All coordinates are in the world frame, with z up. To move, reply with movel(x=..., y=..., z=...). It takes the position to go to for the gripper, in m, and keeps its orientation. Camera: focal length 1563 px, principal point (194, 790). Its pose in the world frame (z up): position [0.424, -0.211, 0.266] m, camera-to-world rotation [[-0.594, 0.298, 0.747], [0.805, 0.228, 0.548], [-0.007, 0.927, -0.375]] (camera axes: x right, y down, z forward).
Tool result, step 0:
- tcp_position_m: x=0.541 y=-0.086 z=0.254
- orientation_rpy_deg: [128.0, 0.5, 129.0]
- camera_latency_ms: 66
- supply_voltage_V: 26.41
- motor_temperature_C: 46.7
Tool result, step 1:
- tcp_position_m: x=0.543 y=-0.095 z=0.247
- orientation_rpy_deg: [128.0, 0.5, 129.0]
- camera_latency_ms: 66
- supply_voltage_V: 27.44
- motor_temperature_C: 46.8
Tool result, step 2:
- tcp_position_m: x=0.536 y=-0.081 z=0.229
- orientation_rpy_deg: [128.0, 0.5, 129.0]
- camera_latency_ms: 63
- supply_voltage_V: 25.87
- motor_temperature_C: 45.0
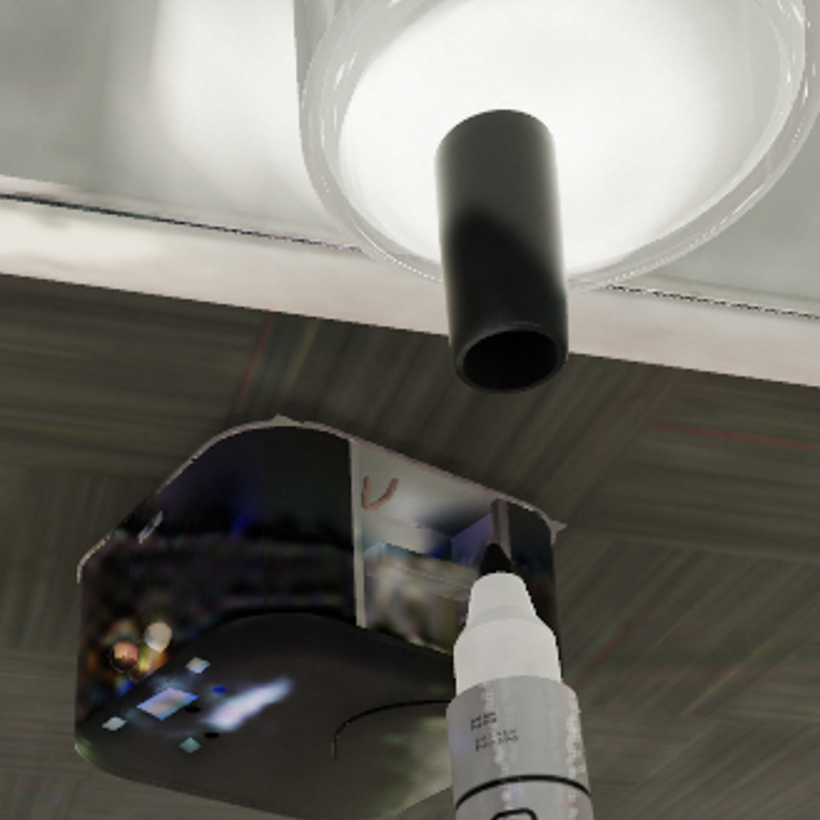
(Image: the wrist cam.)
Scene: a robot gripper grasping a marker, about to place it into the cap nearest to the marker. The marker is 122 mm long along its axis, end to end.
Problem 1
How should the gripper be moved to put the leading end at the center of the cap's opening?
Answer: movel(x=0.539, y=-0.072, z=0.194)
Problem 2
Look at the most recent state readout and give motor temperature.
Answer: 45.0 C
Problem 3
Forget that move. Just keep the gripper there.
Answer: movel(x=0.536, y=-0.081, z=0.229)
